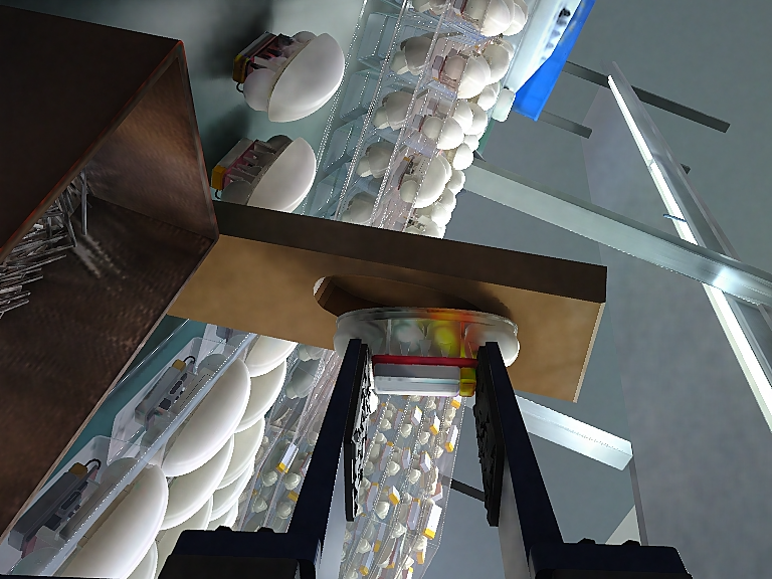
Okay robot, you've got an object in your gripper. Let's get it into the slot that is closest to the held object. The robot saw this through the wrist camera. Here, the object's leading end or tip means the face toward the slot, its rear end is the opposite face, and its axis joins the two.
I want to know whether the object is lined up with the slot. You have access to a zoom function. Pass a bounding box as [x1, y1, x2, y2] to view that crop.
[160, 119, 620, 579]
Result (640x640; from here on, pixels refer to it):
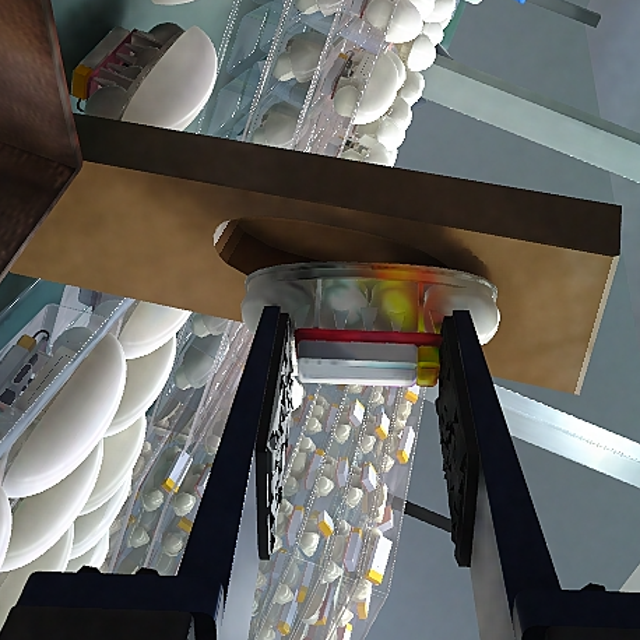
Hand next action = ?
Tilt the object's rear end 15° left and 10° closer to the camera, pivoting on its leading end. Move the object 1.11 cm left and 0.52 cm farther from the camera. Then guide it straight in.
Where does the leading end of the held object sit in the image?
(369, 289)
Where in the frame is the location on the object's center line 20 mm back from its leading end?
(367, 362)
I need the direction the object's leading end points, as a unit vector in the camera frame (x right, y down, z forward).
[0.07, -0.78, 0.62]
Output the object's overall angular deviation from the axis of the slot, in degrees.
18°
